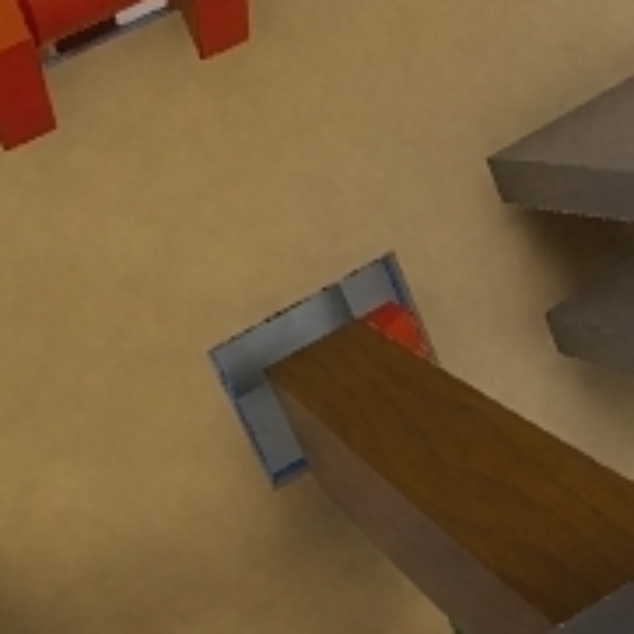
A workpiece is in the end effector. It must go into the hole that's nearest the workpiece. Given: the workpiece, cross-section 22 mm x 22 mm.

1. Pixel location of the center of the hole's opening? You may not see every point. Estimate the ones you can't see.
(333, 371)

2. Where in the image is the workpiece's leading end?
(353, 390)

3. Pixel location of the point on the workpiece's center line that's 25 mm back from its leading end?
(427, 447)

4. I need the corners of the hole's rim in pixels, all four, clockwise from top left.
(208, 351), (392, 251), (447, 387), (274, 489)

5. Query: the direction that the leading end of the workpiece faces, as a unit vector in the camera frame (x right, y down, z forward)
[-0.34, -0.04, 0.94]

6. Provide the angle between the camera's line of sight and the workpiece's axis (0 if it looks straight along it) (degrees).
29

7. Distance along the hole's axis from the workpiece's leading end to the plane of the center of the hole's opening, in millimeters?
2.7 mm

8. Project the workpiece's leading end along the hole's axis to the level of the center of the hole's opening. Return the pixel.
(346, 386)

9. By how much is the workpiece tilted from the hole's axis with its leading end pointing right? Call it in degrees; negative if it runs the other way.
2

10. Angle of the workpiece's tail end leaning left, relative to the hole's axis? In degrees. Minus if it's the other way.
2

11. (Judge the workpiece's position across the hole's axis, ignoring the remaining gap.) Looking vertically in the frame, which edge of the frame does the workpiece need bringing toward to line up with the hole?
The top edge

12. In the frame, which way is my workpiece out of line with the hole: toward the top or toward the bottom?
bottom

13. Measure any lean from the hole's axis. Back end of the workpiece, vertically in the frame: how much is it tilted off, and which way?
3°, down

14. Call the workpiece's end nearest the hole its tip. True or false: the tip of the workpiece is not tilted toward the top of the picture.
False

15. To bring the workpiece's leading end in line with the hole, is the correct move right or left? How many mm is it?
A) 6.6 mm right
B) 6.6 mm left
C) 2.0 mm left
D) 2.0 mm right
C

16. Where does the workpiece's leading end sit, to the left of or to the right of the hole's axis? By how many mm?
2.0 mm right
